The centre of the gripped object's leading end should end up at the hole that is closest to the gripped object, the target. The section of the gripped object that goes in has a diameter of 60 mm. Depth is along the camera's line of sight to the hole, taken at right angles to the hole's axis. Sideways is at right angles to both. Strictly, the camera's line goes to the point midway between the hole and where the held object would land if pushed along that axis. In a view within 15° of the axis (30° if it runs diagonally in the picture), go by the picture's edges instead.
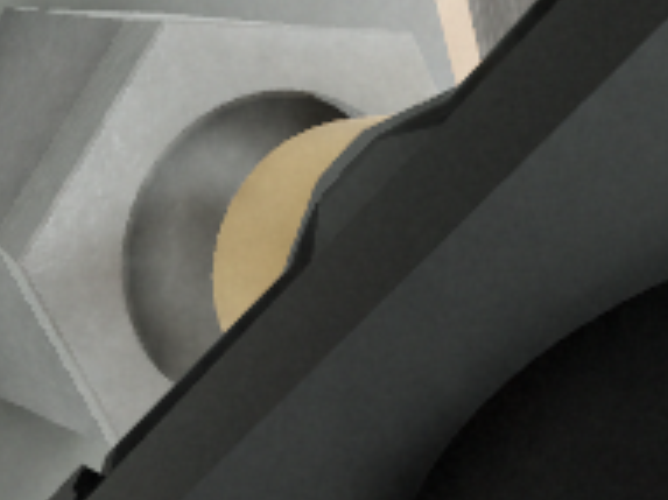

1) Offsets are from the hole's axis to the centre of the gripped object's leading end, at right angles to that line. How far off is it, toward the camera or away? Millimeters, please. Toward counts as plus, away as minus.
-11.2 mm
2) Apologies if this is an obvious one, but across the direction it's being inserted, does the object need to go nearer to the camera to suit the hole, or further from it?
nearer
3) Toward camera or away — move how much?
11.2 mm toward the camera.
